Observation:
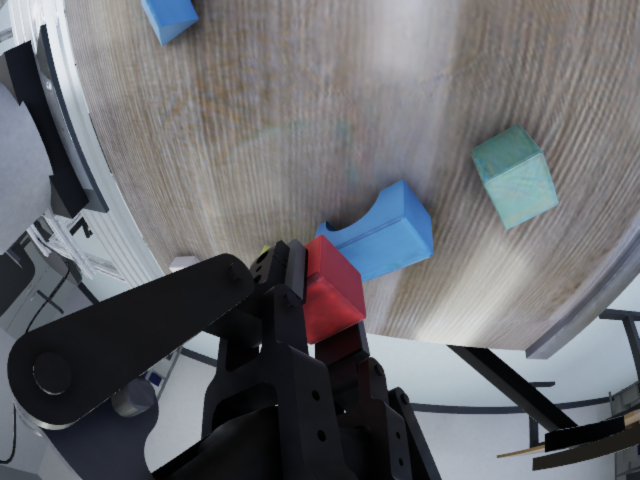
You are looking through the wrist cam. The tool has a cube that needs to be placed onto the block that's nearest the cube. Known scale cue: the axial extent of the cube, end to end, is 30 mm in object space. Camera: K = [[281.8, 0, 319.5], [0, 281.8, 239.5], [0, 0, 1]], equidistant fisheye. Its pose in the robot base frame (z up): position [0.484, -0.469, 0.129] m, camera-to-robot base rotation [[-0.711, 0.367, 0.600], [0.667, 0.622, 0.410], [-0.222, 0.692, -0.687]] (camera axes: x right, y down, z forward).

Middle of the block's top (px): [367, 260]
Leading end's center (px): [317, 269]
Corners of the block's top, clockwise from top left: [306, 261], [403, 216], [434, 257], [341, 291]
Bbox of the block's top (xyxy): [306, 216, 434, 291]
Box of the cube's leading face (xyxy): [274, 231, 361, 301]
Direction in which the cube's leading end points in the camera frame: [0.04, -0.51, 0.86]
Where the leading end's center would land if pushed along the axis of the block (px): [324, 248]
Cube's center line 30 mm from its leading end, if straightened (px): [301, 324]
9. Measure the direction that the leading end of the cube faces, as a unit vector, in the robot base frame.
[0.30, 0.06, -0.95]
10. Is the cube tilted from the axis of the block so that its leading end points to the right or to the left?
Left
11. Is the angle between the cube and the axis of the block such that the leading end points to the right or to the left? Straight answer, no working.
Left
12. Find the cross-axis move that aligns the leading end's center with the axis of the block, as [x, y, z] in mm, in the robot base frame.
[-13.9, 18.0, 0.0]
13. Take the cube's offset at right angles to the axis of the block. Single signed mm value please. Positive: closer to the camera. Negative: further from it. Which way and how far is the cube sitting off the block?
1.9
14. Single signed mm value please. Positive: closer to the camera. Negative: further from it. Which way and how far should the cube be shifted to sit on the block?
-1.9
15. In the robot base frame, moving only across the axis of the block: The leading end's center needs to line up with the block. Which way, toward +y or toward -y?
+y
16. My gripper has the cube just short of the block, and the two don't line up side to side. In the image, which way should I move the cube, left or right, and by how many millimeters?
Right, 22.7 mm
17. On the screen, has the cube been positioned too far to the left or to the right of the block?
It has been positioned too far to the left.
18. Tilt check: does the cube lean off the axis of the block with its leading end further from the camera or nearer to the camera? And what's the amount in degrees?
Further, 15°
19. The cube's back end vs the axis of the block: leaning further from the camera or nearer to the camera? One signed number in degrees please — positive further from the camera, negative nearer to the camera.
-15
